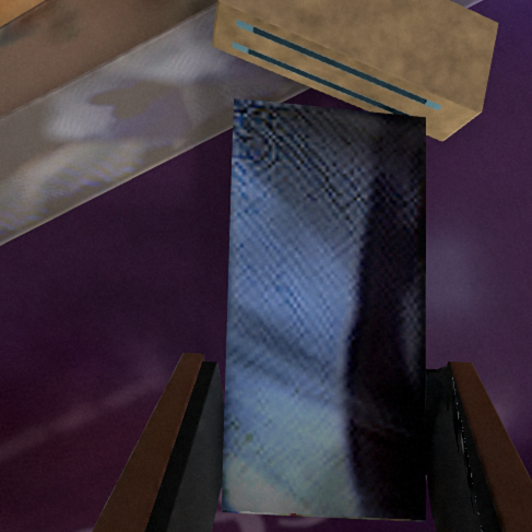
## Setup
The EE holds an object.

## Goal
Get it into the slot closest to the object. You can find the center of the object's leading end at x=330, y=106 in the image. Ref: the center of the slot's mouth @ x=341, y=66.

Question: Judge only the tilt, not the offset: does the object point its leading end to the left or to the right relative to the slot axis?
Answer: Left

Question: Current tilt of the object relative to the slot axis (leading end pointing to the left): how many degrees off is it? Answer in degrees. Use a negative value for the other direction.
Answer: 14.7

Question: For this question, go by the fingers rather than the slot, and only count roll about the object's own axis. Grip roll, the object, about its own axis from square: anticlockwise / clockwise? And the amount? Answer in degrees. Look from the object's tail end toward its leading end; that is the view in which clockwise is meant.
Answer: 10.9° clockwise

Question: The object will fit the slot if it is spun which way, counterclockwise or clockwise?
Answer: clockwise

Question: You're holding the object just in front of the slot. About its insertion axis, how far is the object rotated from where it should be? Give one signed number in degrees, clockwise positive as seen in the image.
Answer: -7.9°

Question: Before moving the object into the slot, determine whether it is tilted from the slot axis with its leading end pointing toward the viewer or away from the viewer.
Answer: Toward

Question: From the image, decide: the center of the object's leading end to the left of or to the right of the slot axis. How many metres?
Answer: 0.0001 m right

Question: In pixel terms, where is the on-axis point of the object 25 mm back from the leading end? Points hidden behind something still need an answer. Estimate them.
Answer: x=329, y=212

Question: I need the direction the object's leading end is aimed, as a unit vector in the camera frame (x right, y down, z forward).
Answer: [0.04, -0.99, 0.16]

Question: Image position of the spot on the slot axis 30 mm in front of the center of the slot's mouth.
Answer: x=308, y=177

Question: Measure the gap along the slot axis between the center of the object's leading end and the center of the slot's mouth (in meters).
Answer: 0.0115

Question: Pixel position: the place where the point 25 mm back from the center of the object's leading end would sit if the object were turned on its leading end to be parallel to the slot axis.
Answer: x=301, y=203

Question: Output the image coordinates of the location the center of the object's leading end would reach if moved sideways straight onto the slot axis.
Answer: x=329, y=107

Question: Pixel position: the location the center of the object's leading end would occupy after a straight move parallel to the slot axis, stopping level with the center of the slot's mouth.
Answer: x=343, y=65
